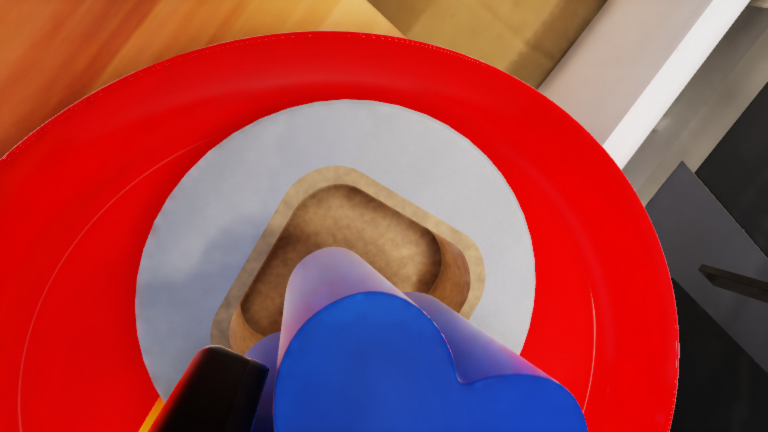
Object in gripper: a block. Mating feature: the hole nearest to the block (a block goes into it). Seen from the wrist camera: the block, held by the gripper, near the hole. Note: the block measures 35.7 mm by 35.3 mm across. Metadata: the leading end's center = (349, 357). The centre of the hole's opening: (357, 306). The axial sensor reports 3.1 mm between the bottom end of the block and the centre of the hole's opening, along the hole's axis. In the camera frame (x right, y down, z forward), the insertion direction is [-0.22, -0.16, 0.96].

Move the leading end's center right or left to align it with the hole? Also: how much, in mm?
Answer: Right, 4.6 mm
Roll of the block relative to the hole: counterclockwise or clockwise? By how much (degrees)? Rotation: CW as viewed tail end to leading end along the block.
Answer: Clockwise, 1 degree
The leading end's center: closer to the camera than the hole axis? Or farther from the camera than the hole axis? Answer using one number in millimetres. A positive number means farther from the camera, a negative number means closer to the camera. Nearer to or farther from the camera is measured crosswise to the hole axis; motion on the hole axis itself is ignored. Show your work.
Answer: Leading end at (349, 357), hole at (357, 306)
Gap along the axis ≈ 3.1 mm
Pushed straight in, it lands at (347, 349)
Its miss has a component of 36.3 px farther from the camera
Scale that way ≈ 4.69 px/mm
Offset = 36.3 / 4.69 = 7.7 mm
Answer: 7.7
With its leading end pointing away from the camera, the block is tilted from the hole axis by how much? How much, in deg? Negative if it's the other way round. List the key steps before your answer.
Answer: If it were straight, the block would be seen about 29° from end-on
It's seen about 22° from end-on
Its tail end leans 29 - 22 = 7° closer to the camera, so its leading end points farther from the camera
Answer: 7
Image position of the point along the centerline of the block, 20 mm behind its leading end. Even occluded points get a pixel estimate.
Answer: (367, 408)
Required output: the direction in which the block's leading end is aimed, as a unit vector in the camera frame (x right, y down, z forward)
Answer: [-0.21, -0.03, 0.98]
